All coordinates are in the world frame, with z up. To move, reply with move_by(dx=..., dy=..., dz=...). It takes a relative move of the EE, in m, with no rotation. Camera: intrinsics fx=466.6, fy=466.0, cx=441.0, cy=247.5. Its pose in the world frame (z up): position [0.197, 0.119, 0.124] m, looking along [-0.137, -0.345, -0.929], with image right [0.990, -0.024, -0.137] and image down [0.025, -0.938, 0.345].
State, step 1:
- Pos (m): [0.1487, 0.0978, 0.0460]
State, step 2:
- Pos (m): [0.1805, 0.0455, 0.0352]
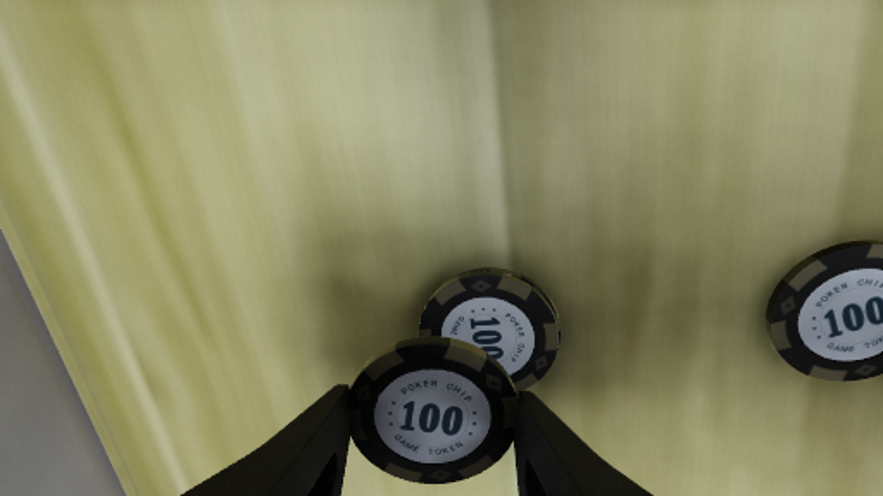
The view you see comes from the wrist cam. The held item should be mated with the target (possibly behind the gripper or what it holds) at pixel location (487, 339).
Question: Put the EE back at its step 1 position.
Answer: move_by(dx=-0.0318, dy=0.0523, dz=0.0108)
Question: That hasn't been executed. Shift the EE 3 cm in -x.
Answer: move_by(dx=-0.0300, dy=0.0000, dz=0.0000)
